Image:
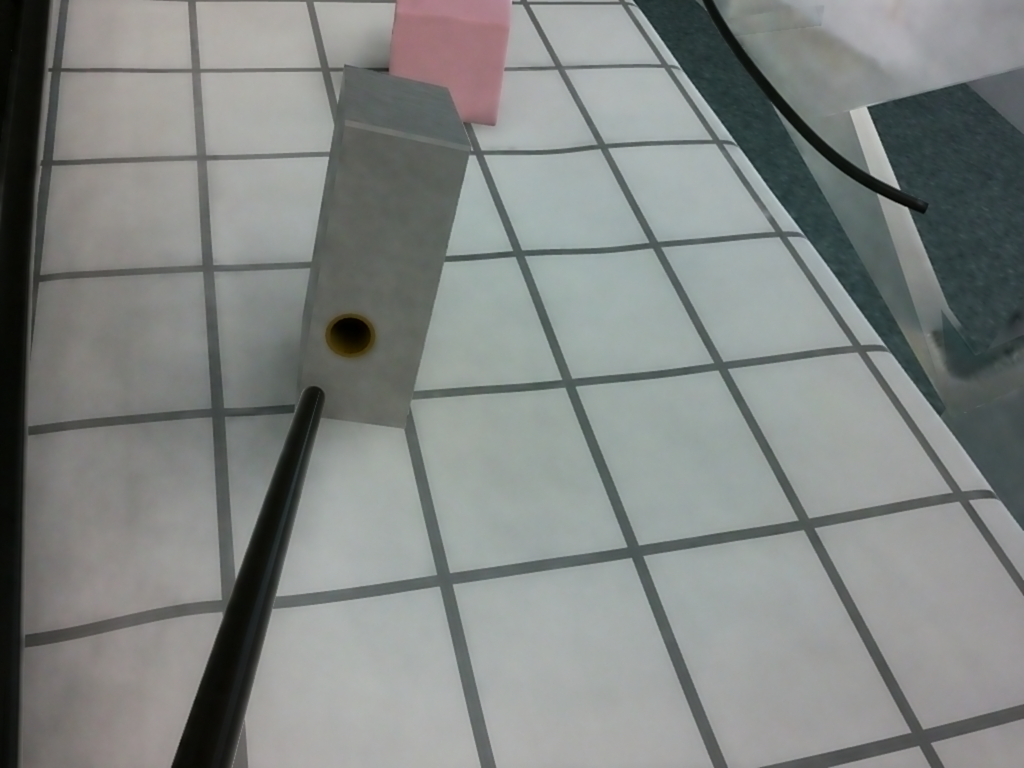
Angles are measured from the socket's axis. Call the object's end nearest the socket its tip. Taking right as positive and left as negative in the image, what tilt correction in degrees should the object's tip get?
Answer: -7°
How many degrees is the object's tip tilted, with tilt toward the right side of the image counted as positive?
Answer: 7°
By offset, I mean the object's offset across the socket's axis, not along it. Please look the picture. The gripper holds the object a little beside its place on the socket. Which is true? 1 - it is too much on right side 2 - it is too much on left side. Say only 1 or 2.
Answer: 2
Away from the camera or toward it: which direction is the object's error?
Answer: Away from the camera.
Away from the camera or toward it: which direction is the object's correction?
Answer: Toward the camera.
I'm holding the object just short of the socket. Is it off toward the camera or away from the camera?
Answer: It's off away from the camera.
